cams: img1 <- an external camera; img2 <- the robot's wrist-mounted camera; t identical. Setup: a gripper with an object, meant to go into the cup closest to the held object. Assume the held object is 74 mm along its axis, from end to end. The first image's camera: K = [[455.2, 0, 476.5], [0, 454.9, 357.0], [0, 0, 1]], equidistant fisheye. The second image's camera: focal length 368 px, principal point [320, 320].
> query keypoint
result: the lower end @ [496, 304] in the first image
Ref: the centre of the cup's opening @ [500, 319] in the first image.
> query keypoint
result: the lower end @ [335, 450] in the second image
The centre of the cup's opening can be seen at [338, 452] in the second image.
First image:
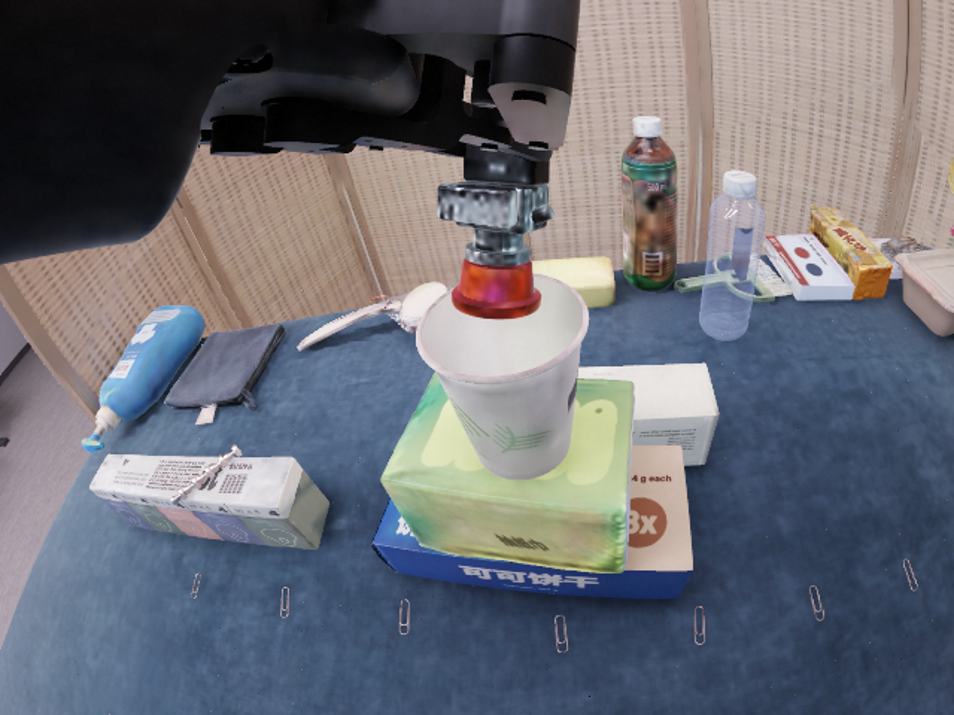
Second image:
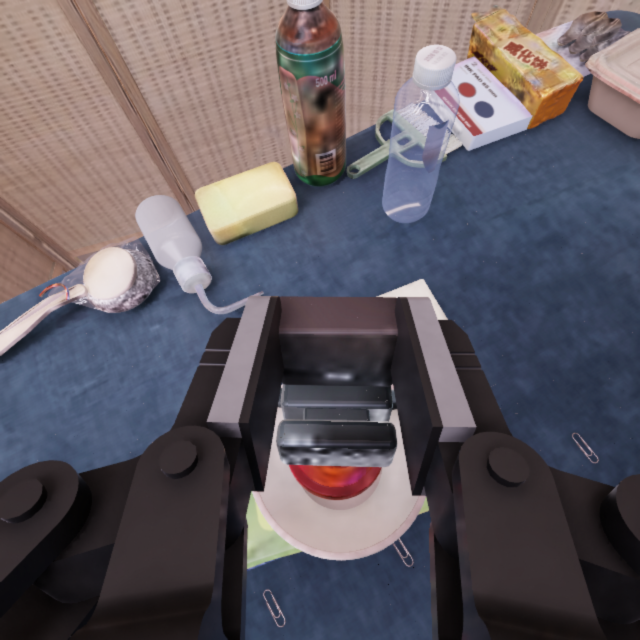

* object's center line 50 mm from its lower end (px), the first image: [499, 183]
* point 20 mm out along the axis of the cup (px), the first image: [492, 279]
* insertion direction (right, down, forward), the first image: [0.20, 0.74, 0.64]
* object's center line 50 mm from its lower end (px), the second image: [336, 379]
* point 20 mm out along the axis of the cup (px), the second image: [336, 448]
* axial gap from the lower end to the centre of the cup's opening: 7 mm
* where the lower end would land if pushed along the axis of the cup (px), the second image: [335, 451]
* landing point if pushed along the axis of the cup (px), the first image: [499, 318]

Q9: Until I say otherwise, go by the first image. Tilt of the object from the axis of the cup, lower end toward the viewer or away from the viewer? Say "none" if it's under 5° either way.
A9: toward

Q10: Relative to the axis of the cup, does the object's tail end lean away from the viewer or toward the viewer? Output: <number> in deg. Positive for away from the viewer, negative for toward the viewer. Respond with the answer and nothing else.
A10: 14

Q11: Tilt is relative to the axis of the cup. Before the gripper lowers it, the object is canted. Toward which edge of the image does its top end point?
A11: Right

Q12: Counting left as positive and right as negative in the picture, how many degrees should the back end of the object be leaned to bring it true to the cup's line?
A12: 13°

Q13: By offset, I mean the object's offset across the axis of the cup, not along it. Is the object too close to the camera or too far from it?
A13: Too far

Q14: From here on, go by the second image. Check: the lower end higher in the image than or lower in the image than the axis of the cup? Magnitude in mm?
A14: 0 mm

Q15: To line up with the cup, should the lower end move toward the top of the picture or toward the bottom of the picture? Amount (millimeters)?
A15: 0 mm
